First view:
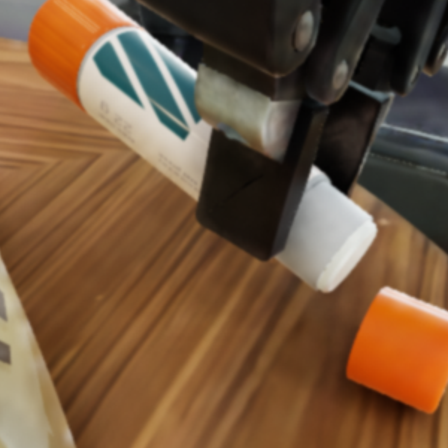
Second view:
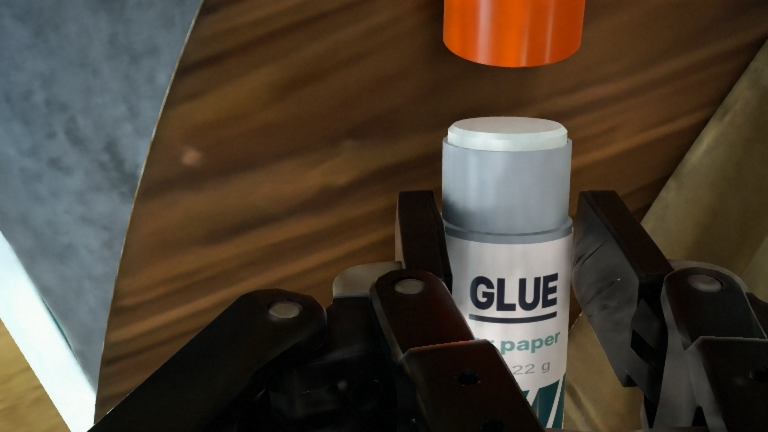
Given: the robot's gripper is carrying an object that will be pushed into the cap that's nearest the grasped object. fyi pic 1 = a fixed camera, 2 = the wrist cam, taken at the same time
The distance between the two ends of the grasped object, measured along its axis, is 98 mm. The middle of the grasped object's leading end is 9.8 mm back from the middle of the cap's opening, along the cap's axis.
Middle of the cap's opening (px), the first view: (367, 332)
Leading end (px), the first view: (353, 262)
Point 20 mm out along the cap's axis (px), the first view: (303, 305)
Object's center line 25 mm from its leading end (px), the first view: (280, 204)
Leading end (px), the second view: (507, 123)
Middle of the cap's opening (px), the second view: (511, 40)
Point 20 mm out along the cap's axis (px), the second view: (505, 129)
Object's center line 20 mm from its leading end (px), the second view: (504, 225)
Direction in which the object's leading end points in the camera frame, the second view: [-0.01, -0.97, -0.26]
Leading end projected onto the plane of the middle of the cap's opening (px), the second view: (510, 75)
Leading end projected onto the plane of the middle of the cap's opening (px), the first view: (387, 275)

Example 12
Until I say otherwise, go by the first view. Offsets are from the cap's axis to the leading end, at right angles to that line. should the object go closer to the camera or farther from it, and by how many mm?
farther from the camera, 5.7 mm

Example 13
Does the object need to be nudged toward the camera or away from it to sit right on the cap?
Away from it

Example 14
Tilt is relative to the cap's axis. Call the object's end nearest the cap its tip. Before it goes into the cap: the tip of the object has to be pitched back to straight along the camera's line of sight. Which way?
Toward the lens

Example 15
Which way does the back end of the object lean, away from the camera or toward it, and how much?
Toward the camera, 8 degrees.

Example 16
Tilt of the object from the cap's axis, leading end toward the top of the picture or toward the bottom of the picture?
Down

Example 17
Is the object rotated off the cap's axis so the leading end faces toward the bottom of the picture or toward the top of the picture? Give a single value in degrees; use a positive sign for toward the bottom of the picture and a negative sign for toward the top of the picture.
16

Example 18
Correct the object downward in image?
Yes
